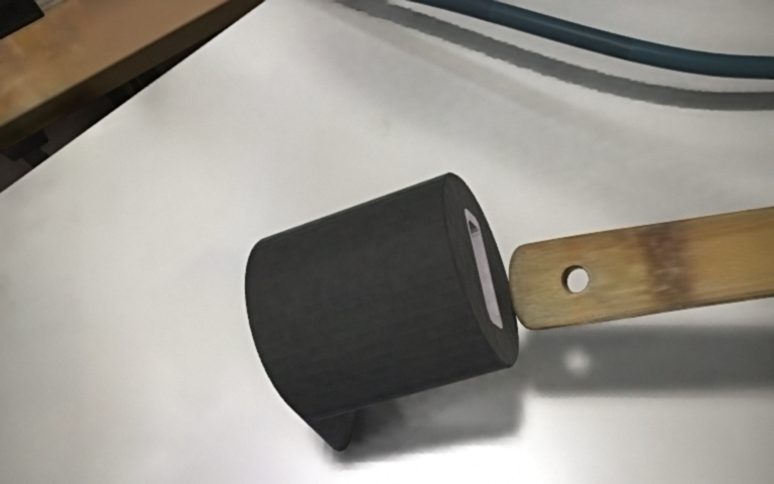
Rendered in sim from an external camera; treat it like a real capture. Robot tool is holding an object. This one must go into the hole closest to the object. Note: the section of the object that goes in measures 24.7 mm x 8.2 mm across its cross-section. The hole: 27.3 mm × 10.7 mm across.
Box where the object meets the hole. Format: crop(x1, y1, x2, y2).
crop(314, 24, 774, 484)
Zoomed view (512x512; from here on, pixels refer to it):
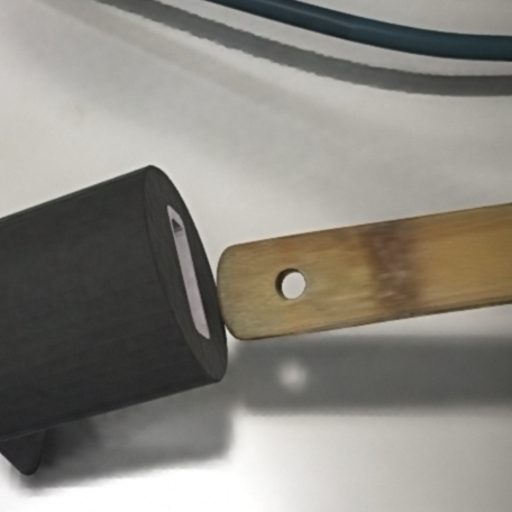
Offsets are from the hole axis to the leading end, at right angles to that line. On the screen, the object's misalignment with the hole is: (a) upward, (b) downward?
(b) downward
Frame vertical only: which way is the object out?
Toward the bottom
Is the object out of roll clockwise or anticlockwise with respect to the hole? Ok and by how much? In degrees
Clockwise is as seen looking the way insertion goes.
10° anticlockwise
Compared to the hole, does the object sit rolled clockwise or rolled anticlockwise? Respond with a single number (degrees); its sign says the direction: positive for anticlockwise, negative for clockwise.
+10
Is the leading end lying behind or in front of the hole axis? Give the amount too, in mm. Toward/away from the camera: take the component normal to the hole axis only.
10.6 mm behind
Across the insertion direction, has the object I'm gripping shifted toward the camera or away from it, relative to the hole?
It has shifted away from the camera.
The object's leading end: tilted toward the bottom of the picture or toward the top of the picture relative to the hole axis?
up
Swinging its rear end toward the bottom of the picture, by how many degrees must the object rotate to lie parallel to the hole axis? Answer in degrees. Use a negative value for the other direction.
-8
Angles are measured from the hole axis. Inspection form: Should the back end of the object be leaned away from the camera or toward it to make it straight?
The back end should be leaned 3° away from the camera.
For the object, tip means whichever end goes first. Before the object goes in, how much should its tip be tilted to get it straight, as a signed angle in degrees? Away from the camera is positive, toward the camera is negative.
-3°
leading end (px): (219,296)
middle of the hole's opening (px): (188,271)
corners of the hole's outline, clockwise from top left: (170,215), (183,228), (206,327), (193,317)
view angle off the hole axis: 77°
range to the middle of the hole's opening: 25.5 cm
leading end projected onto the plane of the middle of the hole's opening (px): (207,300)
